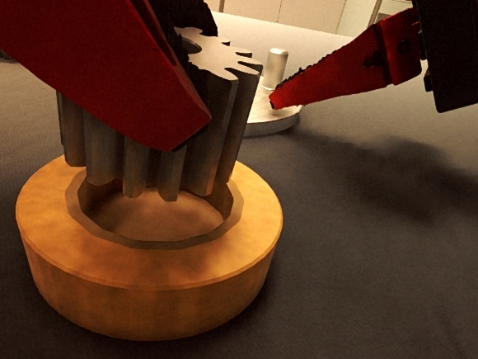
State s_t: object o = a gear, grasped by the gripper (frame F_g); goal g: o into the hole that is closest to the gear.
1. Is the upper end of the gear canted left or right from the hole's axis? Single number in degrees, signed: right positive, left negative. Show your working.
Leading end at (152, 150)
10 mm back along its center line: (156, 112)
If it were straight, that would be at (153, 111)
The difference has a component of 3.0 px right
At about 4.34 px/mm, that's 3.0 / 4.34 = 0.7 mm
Its upper end leans asin(0.7 / 10) = 4° that way, so its leading end points left
=> 4
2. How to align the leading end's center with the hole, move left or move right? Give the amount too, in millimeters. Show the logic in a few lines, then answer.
Leading end at (152, 150), hole at (158, 191)
Gap along the axis ≈ 14.0 mm
Pushed straight in, it lands at (151, 196)
Its miss has a component of 6.6 px left
Scale that way ≈ 3.58 px/mm
Offset = 6.6 / 3.58 = 1.8 mm
=> 1.8 mm right
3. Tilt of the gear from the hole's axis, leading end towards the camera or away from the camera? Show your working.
If it were straight, the gear would be seen about 64° from end-on
It's seen about 61° from end-on
Its upper end leans 64 - 61 = 3° towards the camera, so its leading end points away from the camera
=> Away
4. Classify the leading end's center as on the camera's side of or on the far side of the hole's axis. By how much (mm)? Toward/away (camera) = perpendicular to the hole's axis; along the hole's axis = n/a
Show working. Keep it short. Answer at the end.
Leading end at (152, 150), hole at (158, 191)
Gap along the axis ≈ 14.0 mm
Pushed straight in, it lands at (151, 196)
Its miss has a component of 5.6 px towards the camera
Scale that way ≈ 1.93 px/mm
Offset = 5.6 / 1.93 = 2.9 mm
=> 2.9 mm to the camera's side
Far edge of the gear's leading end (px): (154, 115)
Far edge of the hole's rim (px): (159, 156)
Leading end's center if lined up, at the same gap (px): (160, 146)
